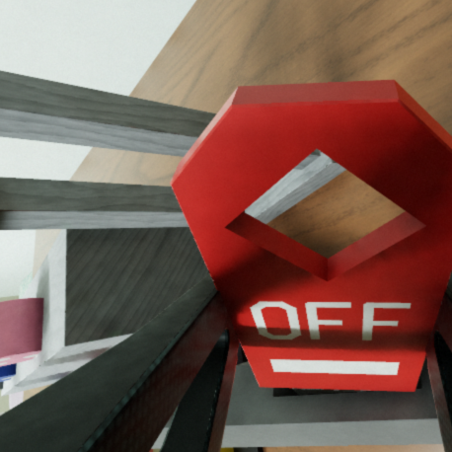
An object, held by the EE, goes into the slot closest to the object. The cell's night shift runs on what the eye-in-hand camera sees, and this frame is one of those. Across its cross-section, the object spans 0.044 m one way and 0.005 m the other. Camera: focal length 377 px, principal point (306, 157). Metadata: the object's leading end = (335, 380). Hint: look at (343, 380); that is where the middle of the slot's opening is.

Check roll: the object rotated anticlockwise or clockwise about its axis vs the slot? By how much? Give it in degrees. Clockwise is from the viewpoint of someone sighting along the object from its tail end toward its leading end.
1° anticlockwise

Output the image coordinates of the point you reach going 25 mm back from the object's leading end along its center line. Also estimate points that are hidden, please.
(332, 341)

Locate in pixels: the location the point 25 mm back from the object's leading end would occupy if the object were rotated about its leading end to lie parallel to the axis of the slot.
(305, 341)

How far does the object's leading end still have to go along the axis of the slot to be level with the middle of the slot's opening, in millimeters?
6.8 mm

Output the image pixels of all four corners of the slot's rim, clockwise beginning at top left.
(275, 373), (418, 362), (422, 388), (272, 396)

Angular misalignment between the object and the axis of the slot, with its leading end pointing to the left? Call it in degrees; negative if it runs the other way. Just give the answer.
16

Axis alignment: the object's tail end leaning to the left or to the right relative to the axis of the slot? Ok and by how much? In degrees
16° right

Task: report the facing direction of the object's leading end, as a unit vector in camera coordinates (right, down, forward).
[0.08, 0.76, 0.65]

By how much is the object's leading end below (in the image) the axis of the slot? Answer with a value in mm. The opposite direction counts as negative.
2.3

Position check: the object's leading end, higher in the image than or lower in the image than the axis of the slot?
Lower
